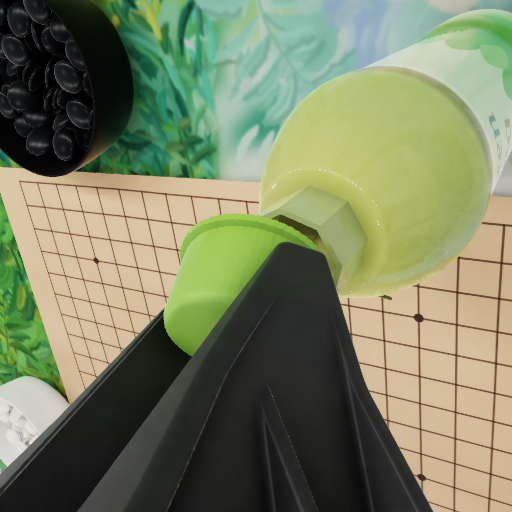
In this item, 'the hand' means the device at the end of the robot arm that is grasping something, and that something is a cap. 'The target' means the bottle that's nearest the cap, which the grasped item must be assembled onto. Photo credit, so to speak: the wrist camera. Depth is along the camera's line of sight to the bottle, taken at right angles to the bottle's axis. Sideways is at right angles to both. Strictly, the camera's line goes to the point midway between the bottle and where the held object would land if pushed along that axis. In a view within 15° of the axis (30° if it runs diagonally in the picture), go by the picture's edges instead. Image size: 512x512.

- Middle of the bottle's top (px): [289, 262]
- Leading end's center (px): [254, 265]
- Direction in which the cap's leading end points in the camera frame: [0.21, -0.76, 0.61]
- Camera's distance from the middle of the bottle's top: 13.7 cm
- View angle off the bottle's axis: 39 degrees
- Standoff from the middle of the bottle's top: 9.9 mm
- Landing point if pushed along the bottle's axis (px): [276, 247]
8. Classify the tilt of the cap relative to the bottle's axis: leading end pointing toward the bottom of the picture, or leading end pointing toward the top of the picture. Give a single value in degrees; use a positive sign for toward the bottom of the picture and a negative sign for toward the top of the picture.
-27
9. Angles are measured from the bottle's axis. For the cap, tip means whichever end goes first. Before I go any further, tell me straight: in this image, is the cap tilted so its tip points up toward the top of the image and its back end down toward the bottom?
Yes
